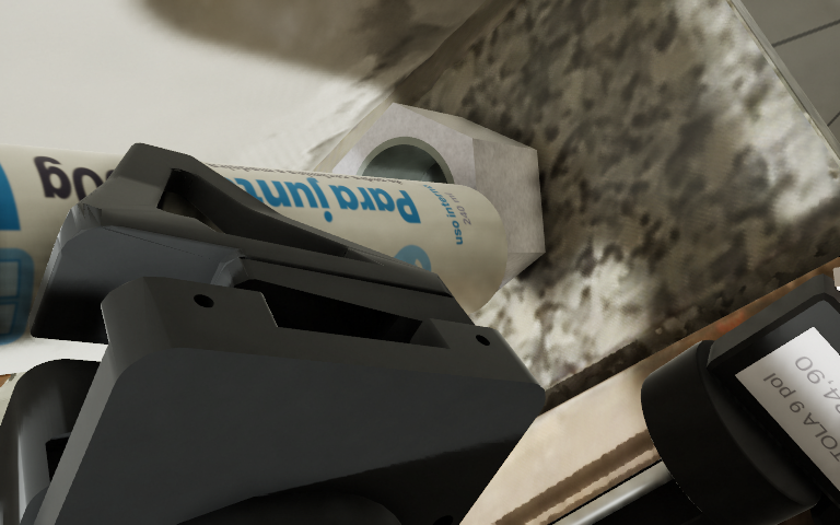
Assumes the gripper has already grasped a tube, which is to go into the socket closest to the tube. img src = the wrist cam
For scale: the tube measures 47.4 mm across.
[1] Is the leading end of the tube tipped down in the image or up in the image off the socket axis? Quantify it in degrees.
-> 0°
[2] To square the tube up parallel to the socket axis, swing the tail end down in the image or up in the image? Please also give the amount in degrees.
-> 0°
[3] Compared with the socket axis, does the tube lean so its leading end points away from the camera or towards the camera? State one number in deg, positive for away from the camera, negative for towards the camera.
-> 0
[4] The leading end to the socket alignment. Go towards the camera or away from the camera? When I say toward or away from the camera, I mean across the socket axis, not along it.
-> Away
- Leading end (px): (451, 250)
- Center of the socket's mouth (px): (400, 208)
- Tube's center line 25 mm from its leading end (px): (407, 251)
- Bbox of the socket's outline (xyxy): [354, 144, 450, 271]
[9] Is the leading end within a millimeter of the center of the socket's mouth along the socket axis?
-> No
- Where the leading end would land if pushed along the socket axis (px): (462, 250)
